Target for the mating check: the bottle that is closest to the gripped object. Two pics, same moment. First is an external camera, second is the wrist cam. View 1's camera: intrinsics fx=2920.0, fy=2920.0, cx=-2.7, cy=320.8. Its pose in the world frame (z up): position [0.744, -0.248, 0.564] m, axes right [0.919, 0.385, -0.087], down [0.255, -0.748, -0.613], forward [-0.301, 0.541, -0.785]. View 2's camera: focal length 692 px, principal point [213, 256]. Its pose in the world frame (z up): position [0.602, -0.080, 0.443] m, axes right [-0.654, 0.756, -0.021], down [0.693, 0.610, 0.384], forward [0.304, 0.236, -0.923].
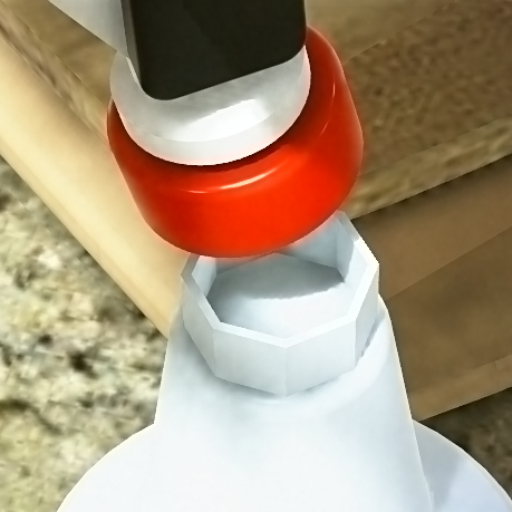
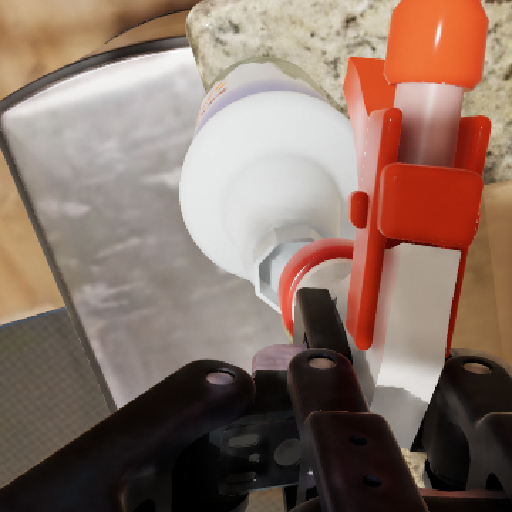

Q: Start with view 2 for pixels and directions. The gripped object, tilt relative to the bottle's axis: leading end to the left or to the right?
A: Left
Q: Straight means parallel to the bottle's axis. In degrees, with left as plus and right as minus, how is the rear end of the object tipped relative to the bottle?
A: -3°
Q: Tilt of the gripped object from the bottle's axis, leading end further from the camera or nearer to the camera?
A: Further
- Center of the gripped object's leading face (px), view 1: [245, 159]
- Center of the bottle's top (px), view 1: [279, 269]
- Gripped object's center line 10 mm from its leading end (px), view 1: [229, 116]
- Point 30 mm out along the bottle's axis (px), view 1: [276, 126]
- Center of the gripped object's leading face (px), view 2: [333, 292]
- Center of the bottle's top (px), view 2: [295, 276]
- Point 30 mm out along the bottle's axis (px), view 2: [305, 321]
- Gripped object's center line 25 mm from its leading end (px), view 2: [347, 314]
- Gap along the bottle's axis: 13 mm
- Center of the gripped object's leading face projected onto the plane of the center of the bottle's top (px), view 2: [327, 274]
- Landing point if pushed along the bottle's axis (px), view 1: [247, 220]
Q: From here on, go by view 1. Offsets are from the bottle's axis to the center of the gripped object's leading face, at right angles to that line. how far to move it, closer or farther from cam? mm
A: closer, 9 mm
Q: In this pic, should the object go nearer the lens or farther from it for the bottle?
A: Nearer
